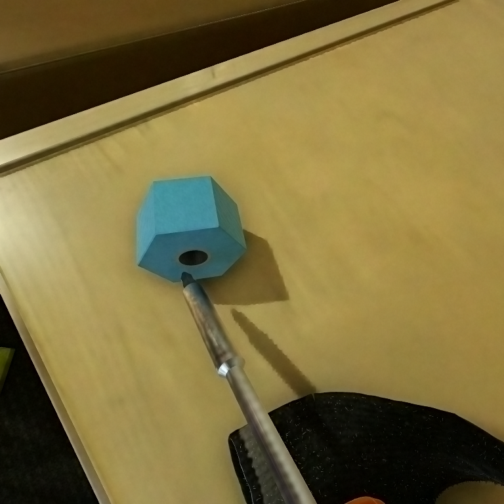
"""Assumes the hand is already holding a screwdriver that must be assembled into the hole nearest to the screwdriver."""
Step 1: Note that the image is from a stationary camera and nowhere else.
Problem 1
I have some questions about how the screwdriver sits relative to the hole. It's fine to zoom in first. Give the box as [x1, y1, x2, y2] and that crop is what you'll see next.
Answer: [120, 230, 260, 370]
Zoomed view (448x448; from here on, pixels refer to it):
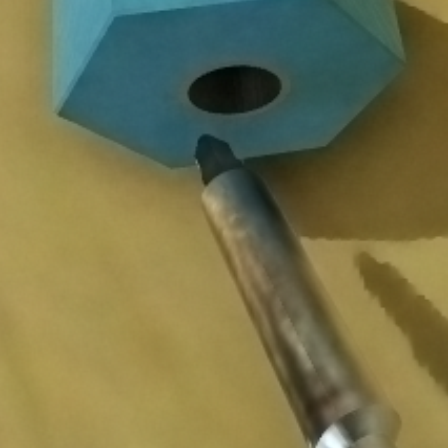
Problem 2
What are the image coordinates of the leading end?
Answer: (204, 139)
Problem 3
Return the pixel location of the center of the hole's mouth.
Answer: (235, 90)
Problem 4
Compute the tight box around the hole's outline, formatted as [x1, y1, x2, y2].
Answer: [188, 65, 281, 114]
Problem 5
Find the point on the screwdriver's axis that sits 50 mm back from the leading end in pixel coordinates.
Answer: (324, 373)
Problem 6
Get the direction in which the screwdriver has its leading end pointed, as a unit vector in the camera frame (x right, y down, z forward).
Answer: [-0.44, -0.45, 0.78]
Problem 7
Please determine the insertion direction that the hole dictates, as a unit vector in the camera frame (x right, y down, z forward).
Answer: [-0.19, -0.84, 0.51]
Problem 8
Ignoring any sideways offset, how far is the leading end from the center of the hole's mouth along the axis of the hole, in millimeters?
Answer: 5.8 mm
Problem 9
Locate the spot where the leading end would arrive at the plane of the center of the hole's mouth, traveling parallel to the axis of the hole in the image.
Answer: (201, 106)
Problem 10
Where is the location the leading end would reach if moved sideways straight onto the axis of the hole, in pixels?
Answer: (239, 124)
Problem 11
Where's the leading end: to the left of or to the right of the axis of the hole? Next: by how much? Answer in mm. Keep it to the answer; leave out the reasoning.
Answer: Left, 5.1 mm
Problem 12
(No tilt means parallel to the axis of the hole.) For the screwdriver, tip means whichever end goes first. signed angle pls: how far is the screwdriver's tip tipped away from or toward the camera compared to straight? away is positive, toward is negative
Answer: +28°
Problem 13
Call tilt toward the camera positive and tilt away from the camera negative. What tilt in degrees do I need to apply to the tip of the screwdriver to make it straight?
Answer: +28°
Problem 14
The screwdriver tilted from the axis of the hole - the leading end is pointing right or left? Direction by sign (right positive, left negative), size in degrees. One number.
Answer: -12
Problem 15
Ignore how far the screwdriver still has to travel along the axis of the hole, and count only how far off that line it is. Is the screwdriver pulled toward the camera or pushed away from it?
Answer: pushed
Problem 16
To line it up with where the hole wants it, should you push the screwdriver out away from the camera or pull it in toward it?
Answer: Pull in
